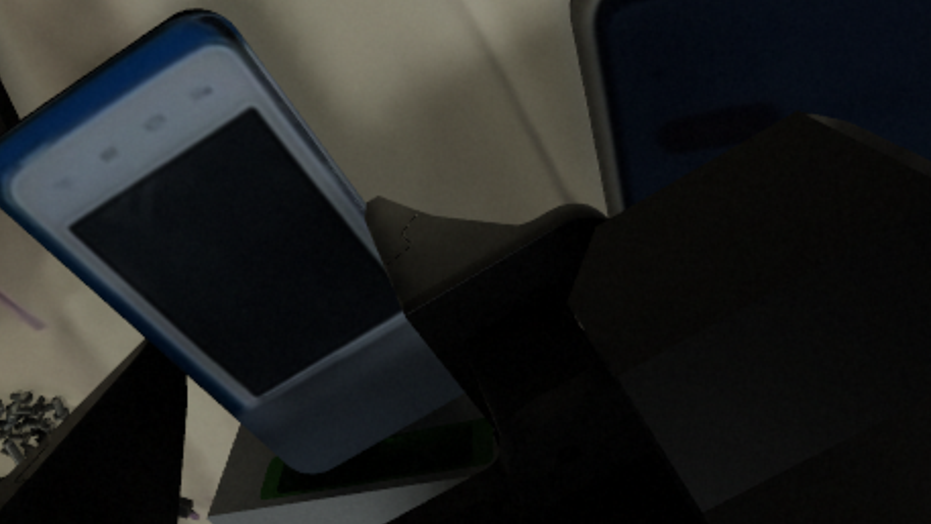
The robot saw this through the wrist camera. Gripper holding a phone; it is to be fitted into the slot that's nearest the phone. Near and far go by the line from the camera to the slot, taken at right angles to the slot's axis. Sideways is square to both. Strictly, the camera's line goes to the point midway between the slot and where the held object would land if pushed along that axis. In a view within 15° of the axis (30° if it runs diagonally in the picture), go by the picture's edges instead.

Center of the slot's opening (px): [370, 460]
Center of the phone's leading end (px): [394, 420]
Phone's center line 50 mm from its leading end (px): [295, 312]
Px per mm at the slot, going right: 3.6
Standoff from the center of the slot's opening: 5 mm
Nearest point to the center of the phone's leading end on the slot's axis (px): [363, 451]
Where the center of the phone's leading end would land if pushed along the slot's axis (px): [400, 429]

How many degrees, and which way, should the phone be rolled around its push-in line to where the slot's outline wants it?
18° clockwise.

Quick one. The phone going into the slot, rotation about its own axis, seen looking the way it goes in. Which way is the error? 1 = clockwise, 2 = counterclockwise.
2
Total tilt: 5 deg
